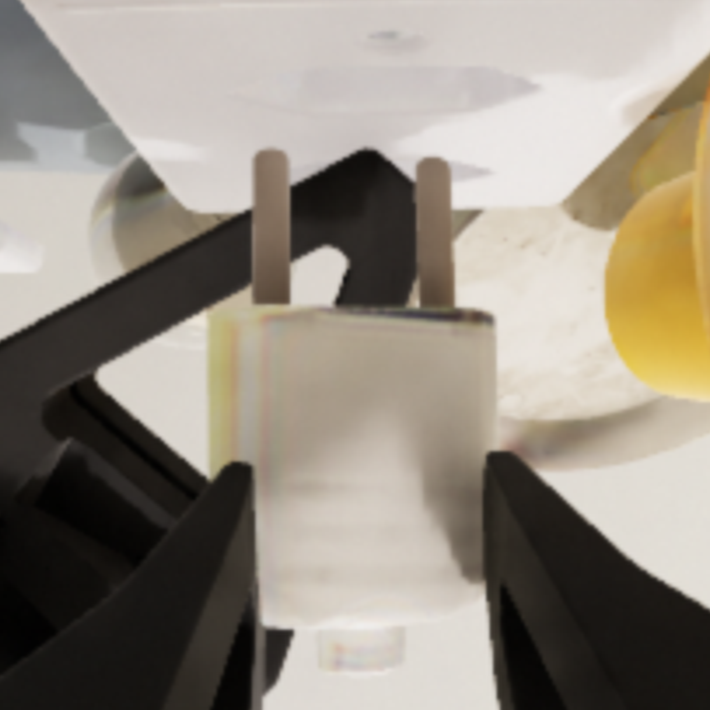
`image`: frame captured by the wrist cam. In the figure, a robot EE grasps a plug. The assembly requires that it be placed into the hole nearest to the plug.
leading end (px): [353, 153]
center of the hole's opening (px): [389, 92]
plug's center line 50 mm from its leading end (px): [360, 583]
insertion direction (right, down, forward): [-0.01, -0.97, 0.23]
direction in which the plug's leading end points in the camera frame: [-0.01, -0.97, 0.24]
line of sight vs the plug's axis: 76°
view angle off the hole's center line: 73°
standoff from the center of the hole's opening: 8 mm
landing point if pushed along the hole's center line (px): [352, 85]
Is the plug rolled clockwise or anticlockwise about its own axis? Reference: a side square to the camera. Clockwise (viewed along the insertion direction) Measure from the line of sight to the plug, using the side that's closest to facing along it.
clockwise
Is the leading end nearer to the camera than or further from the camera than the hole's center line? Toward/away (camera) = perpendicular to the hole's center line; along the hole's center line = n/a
nearer
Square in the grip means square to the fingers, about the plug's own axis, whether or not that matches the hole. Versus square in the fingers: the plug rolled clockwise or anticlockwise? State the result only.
clockwise
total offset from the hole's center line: 6 mm
